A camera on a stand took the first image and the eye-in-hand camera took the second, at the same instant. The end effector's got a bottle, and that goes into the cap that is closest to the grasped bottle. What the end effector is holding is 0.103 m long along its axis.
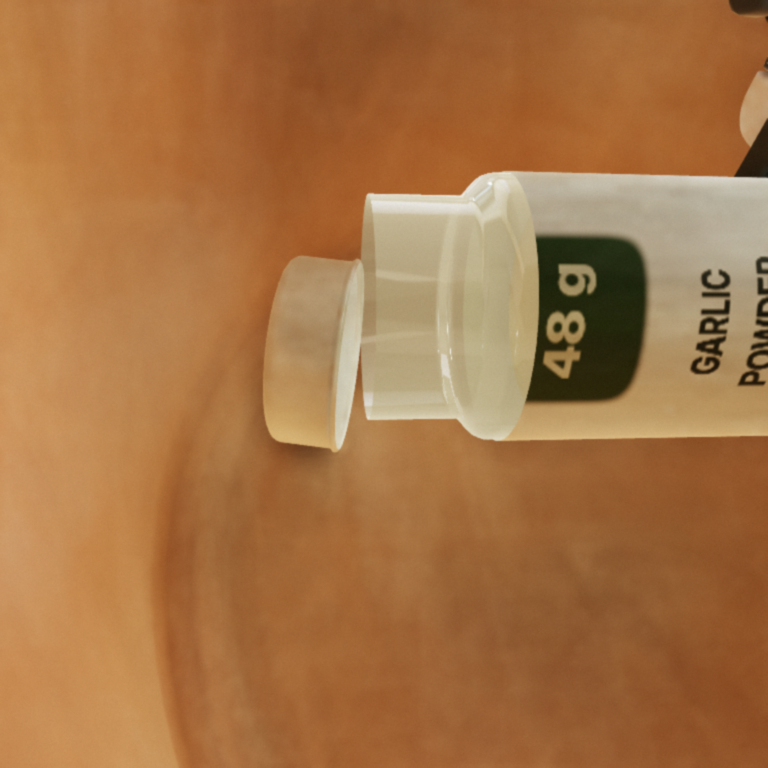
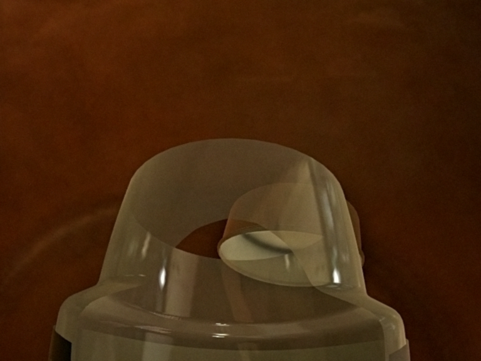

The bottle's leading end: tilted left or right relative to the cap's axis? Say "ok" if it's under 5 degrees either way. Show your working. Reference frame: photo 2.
Leading end at [234, 223]
10 mm back along its center line: [232, 282]
If it were straight, that would be at [219, 280]
The difference has a component of 12.7 px right
At about 6.81 px/mm, that's 12.7 / 6.81 = 1.9 mm
Its tail end leans asin(1.9 / 10) = 11° that way, so its leading end points left
=> left
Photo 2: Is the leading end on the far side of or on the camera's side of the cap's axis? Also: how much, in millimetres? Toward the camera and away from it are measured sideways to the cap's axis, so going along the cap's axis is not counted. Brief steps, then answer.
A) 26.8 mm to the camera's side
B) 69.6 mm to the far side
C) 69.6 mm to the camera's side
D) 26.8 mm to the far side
Photo 2: leading end at [234, 223], cap at [289, 265]
Photo 1: leading end at [366, 309], cap at [349, 356]
Let g be the gap along the axis, d the offset away from photo 2's camera, and s the offset to the right in photo 2
s ≈ -12.5 mm
In photo 2 it looks -5.8 mm out along the axis: 0.93 g + 0.36 d + 0.04 s = -5.8
In photo 1 it looks -7.9 mm across the axis (down is positive): 0.65 d - 0.76 s = -7.9
Solving: g = 4.7 mm, d = -26.8 mm
=> A
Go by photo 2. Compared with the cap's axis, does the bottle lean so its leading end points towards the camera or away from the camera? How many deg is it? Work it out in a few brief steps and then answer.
Leading end at [234, 223]
10 mm back along its center line: [232, 282]
If it were straight, that would be at [219, 280]
The difference has a component of 0.5 px away from the camera
At about 2.0 px/mm, that's 0.5 / 2.0 = 0.2 mm
Its tail end leans asin(0.2 / 10) = 1° that way, so its leading end points towards the camera
=> towards, 1 degree
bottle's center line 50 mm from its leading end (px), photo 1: [659, 310]
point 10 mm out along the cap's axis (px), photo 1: [396, 362]
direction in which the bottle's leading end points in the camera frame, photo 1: [-1.00, 0.01, -0.10]
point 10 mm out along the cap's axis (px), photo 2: [284, 300]
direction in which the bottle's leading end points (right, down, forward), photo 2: [0.02, -0.77, 0.64]
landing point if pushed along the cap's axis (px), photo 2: [240, 200]
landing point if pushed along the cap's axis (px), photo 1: [337, 305]
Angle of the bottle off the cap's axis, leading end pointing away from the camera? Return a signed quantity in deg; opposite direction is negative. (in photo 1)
-8
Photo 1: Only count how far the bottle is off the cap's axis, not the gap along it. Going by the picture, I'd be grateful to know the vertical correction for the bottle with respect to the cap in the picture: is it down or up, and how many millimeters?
Down, 9.0 mm
